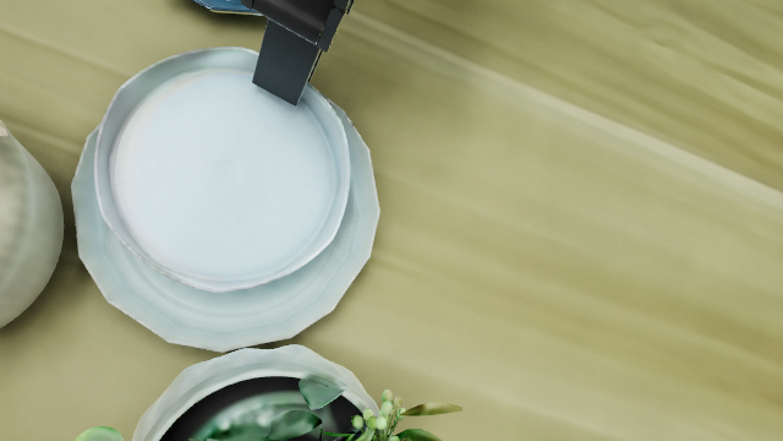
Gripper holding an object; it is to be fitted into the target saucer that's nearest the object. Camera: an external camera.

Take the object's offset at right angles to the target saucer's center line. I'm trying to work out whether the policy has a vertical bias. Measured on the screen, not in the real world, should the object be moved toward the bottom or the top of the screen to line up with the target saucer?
Bottom

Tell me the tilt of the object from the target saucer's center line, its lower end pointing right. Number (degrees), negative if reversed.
-1

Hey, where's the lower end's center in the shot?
[228, 173]

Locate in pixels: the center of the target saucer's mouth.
[234, 199]

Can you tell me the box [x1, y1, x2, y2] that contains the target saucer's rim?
[74, 62, 376, 347]

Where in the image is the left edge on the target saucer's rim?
[74, 191]

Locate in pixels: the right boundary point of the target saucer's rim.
[377, 205]

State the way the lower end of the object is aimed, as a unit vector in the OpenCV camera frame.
[-0.26, 0.15, 0.95]

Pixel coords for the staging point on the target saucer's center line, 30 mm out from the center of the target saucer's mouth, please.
[234, 185]

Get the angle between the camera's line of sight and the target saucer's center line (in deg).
11°

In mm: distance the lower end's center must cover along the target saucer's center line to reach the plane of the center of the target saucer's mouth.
Unclear when looking along the axis: probably 0 to 23 mm. A side view would help.

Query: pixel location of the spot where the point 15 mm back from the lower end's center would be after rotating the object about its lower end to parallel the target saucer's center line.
[228, 165]

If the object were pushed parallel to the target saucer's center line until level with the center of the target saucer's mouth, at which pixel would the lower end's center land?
[228, 174]
